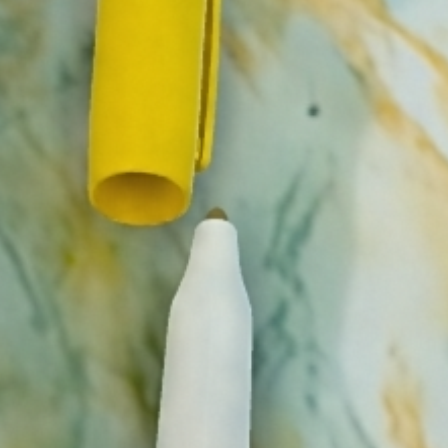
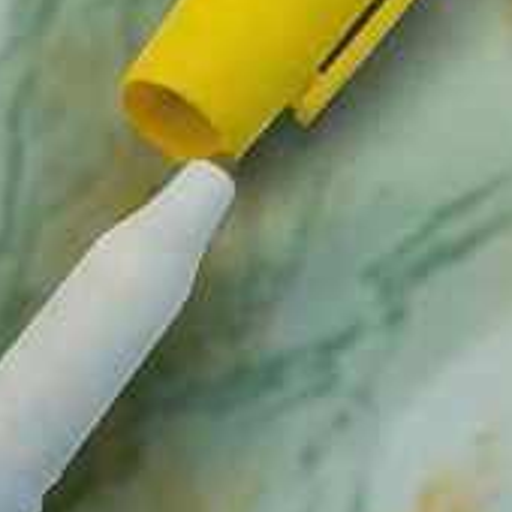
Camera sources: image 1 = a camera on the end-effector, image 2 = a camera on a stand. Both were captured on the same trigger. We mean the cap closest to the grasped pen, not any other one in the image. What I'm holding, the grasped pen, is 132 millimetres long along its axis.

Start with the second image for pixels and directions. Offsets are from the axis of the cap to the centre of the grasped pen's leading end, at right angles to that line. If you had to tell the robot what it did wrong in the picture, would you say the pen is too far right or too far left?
I'd say it's too far right.
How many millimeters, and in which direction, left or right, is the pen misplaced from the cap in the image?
4.7 mm, right
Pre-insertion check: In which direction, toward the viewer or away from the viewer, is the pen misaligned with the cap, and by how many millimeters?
Toward the viewer, 6.9 mm
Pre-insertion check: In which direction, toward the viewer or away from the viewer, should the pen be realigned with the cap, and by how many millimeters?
Away from the viewer, 6.9 mm
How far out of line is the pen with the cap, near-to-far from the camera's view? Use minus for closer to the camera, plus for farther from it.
-6.9 mm
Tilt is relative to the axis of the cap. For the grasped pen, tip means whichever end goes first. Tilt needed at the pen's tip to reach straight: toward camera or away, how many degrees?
Away, 3°
